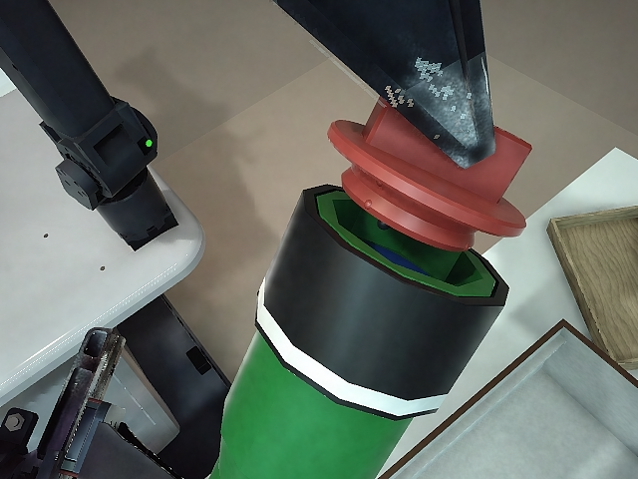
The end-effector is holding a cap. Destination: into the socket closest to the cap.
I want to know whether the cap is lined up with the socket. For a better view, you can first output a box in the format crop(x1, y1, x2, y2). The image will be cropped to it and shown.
crop(250, 100, 510, 360)
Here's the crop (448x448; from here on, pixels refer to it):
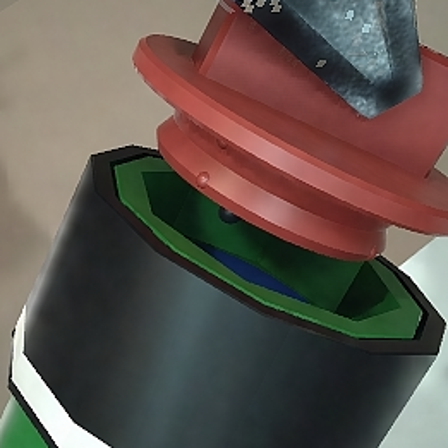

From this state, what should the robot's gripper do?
Shift the cap 3.8 mm right and 5.1 mm towards the camera. Then slide it straight in.
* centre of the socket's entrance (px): (269, 238)
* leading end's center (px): (265, 193)
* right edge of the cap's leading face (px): (381, 256)
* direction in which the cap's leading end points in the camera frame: [-0.42, 0.84, 0.35]
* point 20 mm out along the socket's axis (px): (329, 125)
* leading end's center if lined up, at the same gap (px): (283, 212)
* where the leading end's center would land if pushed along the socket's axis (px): (252, 219)
